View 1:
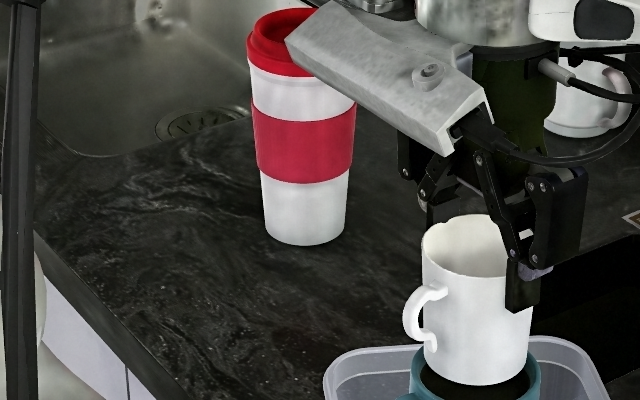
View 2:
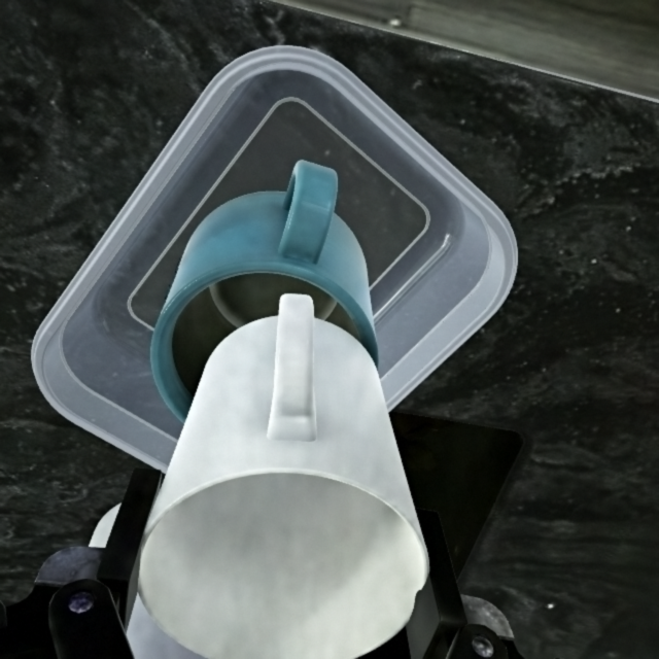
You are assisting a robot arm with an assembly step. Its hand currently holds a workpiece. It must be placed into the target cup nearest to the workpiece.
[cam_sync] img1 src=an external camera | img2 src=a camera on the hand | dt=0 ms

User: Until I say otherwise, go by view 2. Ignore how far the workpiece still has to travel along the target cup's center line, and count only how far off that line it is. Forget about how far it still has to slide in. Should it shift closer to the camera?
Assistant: Yes

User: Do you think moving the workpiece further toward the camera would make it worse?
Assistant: No

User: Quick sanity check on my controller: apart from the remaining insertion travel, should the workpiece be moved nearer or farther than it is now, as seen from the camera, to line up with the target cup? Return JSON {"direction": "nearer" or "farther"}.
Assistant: {"direction": "nearer"}

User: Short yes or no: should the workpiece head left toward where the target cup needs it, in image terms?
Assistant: Yes

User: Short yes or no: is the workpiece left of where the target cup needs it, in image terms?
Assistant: No
